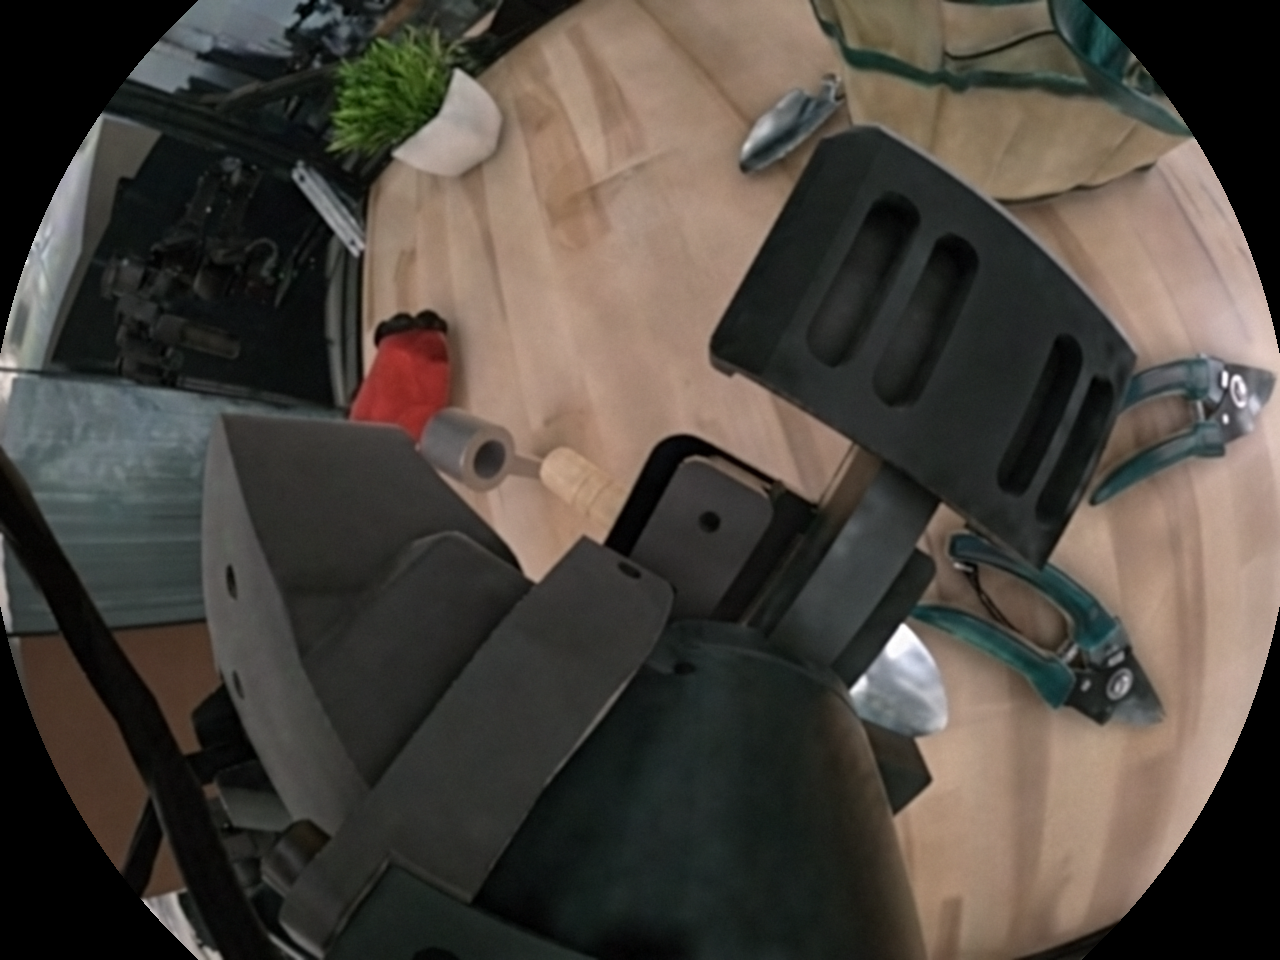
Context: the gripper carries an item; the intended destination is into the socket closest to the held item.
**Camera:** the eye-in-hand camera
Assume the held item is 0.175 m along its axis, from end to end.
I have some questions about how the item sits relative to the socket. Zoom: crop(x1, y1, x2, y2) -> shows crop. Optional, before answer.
crop(390, 340, 590, 540)
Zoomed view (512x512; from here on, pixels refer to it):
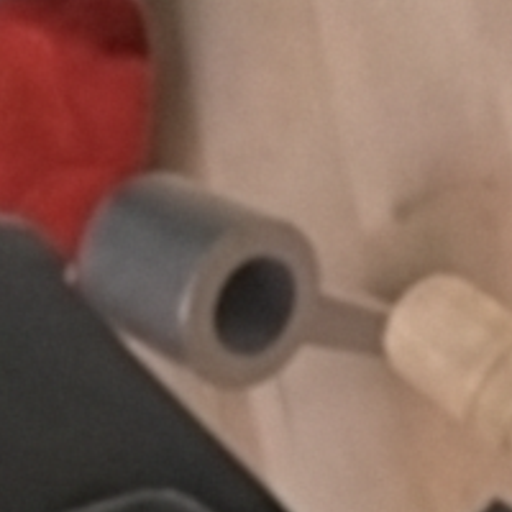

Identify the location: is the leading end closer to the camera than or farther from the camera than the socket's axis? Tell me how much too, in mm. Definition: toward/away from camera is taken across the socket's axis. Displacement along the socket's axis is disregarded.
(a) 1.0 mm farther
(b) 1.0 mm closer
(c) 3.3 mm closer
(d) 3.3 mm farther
a

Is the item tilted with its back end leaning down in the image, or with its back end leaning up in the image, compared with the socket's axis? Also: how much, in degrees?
11° down

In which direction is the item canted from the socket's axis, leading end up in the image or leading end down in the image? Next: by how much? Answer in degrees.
11° up

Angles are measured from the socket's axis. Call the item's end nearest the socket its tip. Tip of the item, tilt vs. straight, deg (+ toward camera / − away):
7°

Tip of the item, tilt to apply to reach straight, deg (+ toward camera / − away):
-7°

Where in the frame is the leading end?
(413, 313)

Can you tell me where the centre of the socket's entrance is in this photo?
(255, 306)

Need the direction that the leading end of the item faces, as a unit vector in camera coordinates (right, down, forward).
[-0.78, -0.52, 0.35]

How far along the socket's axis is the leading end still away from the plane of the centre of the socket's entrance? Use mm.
30.4 mm

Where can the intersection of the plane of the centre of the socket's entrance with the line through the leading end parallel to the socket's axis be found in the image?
(282, 256)
